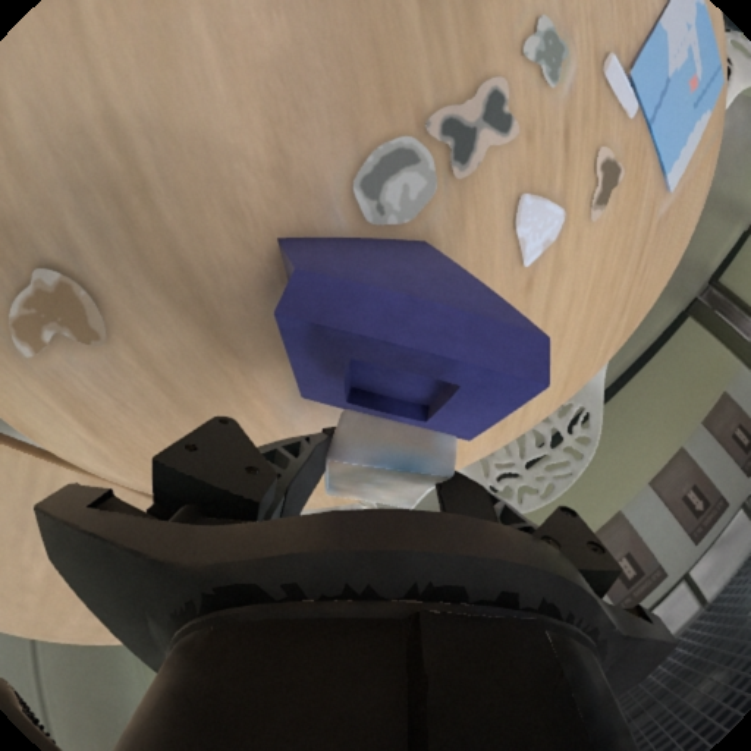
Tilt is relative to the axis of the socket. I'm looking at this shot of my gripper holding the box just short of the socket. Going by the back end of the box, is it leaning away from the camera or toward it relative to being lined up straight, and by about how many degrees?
Toward the camera, 13°
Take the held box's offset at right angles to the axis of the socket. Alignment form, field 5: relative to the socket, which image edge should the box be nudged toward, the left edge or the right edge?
Left edge
